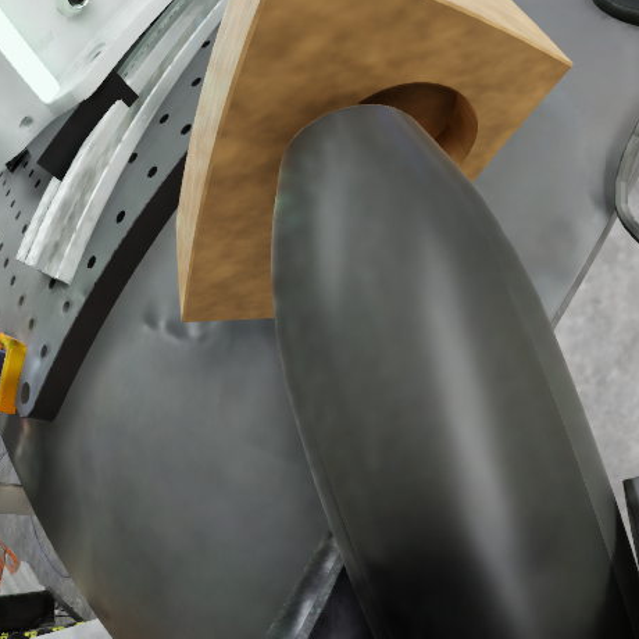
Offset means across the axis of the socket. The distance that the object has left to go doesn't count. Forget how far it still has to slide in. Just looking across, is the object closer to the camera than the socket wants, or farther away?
closer
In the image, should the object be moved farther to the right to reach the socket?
Yes
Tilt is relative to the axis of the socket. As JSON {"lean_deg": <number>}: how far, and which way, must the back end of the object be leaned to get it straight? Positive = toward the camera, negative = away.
{"lean_deg": 8}
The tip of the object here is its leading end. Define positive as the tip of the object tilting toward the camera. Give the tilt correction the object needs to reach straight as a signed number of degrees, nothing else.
-8
